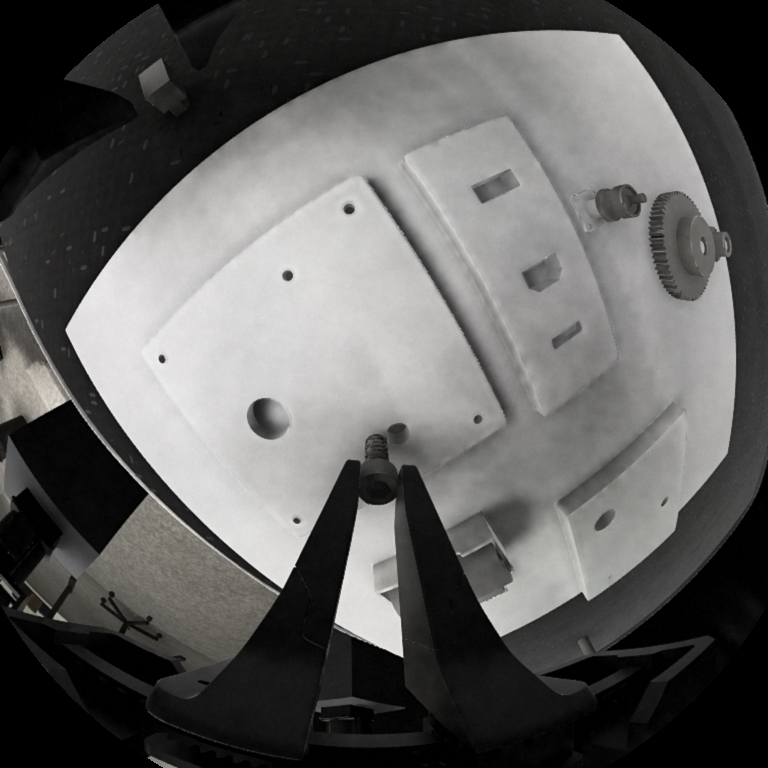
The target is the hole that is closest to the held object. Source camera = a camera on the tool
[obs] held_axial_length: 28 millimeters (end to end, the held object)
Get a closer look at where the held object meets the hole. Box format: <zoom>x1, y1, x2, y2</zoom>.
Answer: <zoom>310, 400, 430, 520</zoom>
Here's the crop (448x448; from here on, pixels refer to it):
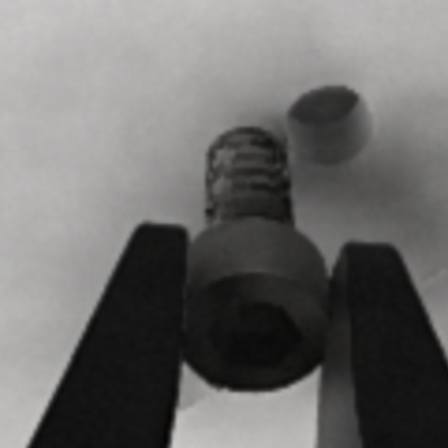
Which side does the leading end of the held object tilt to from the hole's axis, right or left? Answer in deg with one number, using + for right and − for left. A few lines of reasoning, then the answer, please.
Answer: Leading end at (246, 158)
20 mm back along its center line: (251, 275)
If it were straight, that would be at (257, 270)
The difference has a component of 6.4 px left
At about 11.82 px/mm, that's 6.4 / 11.82 = 0.5 mm
Its back end leans asin(0.5 / 20) = 1° that way, so its leading end points right
So: 1
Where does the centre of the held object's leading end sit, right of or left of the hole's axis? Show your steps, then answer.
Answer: Leading end at (246, 158), hole at (329, 126)
Gap along the axis ≈ 2.3 mm
Pushed straight in, it lands at (245, 148)
Its miss has a component of 86.7 px left
Scale that way ≈ 9.85 px/mm
Offset = 86.7 / 9.85 = 8.8 mm
So: Left
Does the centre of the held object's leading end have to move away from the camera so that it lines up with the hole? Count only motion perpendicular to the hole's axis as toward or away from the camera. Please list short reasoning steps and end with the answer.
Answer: Leading end at (246, 158), hole at (329, 126)
Gap along the axis ≈ 2.3 mm
Pushed straight in, it lands at (245, 148)
Its miss has a component of 7.0 px away from the camera
Scale that way ≈ 8.66 px/mm
Offset = 7.0 / 8.66 = 0.8 mm
So: No
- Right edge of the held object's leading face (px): (287, 152)
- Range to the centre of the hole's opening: 11.6 cm
